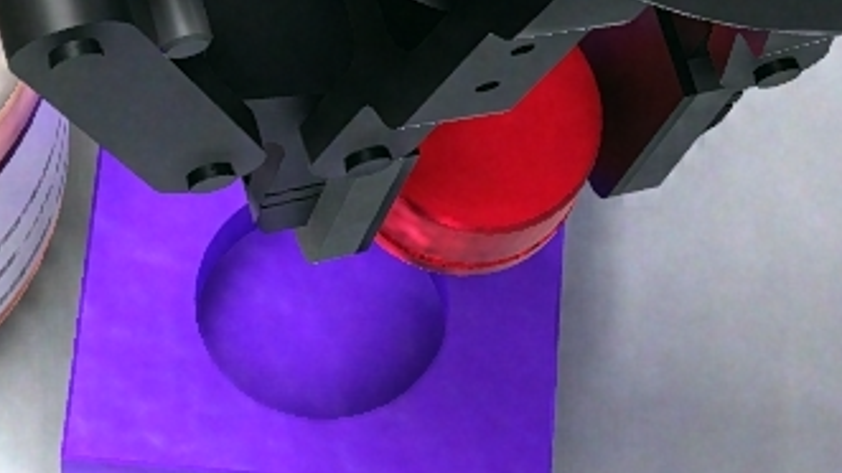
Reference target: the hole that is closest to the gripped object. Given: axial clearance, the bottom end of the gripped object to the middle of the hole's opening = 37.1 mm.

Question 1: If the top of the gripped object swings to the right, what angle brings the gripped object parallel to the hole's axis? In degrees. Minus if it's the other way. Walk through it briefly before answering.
Leading end at (455, 152)
10 mm back along its center line: (472, 122)
If it were straight, that would be at (461, 111)
The difference has a component of 12.3 px to the right
At about 8.71 px/mm, that's 12.3 / 8.71 = 1.4 mm
Its top leans asin(1.4 / 10) = 8° that way, so its leading end points to the left
So: -8
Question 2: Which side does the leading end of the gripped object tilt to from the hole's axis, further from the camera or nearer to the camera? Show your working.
Leading end at (455, 152)
10 mm back along its center line: (472, 122)
If it were straight, that would be at (461, 111)
The difference has a component of 9.0 px nearer to the camera
At about 7.62 px/mm, that's 9.0 / 7.62 = 1.2 mm
Its top leans asin(1.2 / 10) = 7° that way, so its leading end points further from the camera
So: further
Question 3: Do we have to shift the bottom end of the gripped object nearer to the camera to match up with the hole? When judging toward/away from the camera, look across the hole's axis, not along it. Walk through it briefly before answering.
Leading end at (455, 152), hole at (322, 298)
Gap along the axis ≈ 37.1 mm
Pushed straight in, it lands at (436, 287)
Its miss has a component of 23.5 px further from the camera
Scale that way ≈ 7.11 px/mm
Offset = 23.5 / 7.11 = 3.3 mm
So: yes
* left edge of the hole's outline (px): (192, 283)
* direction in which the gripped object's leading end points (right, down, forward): [-0.12, 0.35, 0.93]
